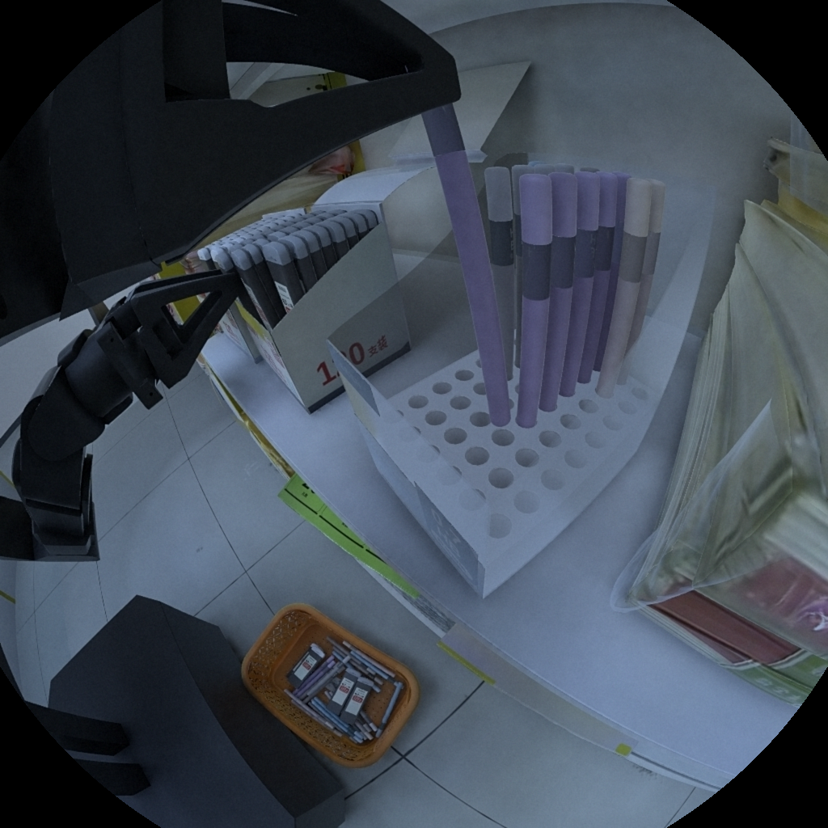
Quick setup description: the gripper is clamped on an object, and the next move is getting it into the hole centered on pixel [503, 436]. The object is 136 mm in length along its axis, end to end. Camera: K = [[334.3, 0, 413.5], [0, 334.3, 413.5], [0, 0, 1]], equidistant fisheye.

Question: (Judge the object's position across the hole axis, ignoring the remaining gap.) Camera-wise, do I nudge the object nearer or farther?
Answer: nearer
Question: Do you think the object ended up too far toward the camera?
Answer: No
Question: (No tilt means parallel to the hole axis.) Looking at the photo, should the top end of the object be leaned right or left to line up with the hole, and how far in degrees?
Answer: Right, 6°
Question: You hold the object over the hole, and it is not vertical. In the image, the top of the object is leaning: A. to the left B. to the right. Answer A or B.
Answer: A
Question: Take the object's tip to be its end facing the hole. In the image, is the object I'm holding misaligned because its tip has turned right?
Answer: Yes
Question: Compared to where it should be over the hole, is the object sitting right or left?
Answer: left
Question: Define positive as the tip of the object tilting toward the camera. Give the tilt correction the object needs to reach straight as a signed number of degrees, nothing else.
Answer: -3
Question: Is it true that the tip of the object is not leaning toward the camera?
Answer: No
